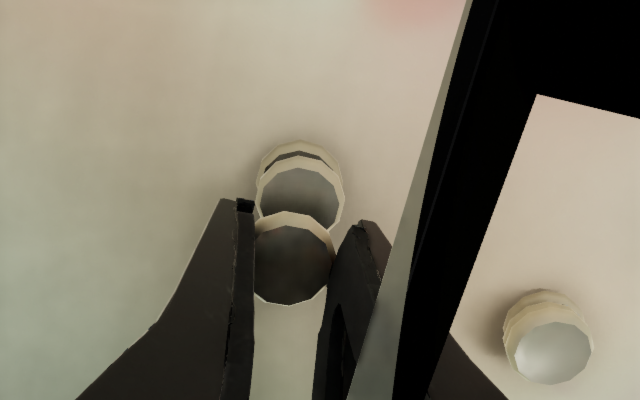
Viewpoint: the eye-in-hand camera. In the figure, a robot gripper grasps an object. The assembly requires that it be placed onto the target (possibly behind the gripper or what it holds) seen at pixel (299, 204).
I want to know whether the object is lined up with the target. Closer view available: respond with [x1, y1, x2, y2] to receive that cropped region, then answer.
[150, 40, 400, 290]
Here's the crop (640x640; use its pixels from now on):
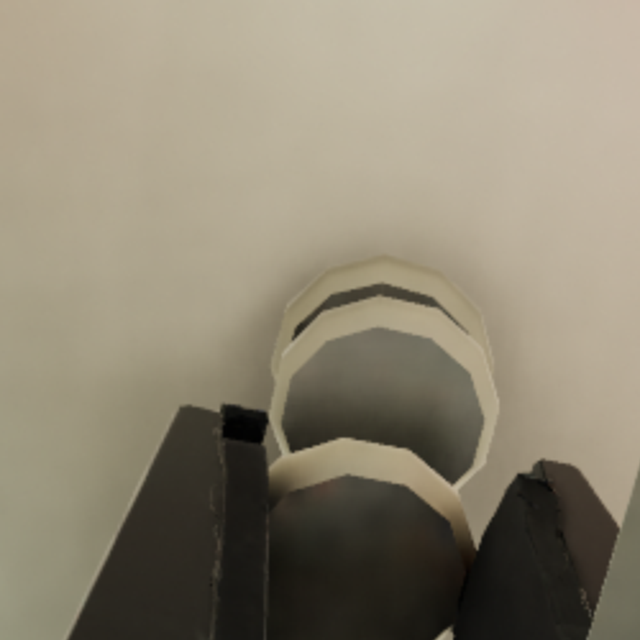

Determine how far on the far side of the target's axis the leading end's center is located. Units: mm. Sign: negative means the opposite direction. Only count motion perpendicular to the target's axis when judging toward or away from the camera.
3.7

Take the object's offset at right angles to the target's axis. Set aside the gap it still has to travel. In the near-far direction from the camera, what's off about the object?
It's too far from the camera.

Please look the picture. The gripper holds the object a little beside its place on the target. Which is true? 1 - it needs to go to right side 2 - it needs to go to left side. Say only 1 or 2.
1

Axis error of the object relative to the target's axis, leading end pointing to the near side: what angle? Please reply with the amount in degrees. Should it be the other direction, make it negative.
-2

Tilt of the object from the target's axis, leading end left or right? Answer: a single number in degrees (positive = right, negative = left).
-6

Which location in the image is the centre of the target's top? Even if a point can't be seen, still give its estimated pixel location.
(382, 421)

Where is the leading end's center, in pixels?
(348, 548)

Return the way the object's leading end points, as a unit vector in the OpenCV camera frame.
[-0.09, -0.36, 0.93]

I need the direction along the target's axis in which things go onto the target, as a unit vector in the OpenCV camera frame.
[0.02, -0.39, 0.92]

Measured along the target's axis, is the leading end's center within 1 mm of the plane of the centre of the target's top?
no

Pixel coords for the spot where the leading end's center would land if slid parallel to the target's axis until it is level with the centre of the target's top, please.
(358, 467)
